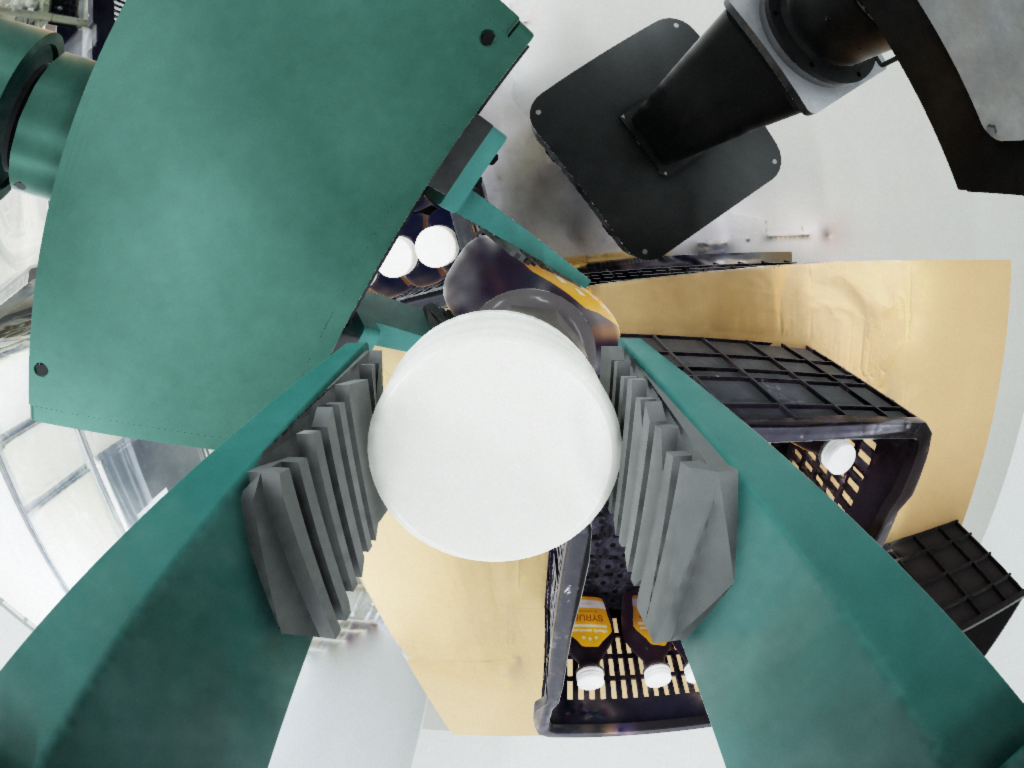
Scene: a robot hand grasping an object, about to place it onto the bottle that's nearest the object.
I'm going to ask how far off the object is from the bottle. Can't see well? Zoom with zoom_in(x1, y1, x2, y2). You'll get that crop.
zoom_in(280, 210, 700, 630)
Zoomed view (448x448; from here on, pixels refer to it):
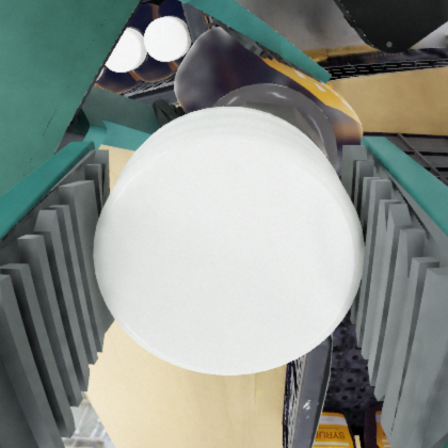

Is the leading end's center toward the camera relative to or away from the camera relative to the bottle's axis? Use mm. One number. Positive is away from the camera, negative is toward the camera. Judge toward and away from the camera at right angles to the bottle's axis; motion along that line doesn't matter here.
-4

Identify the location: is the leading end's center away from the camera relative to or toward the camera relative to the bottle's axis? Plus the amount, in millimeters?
toward, 4 mm

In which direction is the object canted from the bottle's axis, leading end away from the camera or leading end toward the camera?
away

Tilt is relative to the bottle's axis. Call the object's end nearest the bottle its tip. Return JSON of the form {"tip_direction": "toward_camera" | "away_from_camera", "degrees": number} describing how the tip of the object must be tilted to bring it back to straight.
{"tip_direction": "toward_camera", "degrees": 2}

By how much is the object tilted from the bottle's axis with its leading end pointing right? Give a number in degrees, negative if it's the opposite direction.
-6

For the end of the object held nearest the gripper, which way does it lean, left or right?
right
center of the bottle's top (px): (263, 177)
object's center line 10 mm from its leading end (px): (228, 243)
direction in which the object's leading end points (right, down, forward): [-0.04, -0.32, 0.95]
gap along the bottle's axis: 35 mm
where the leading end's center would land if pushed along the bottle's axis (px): (245, 157)
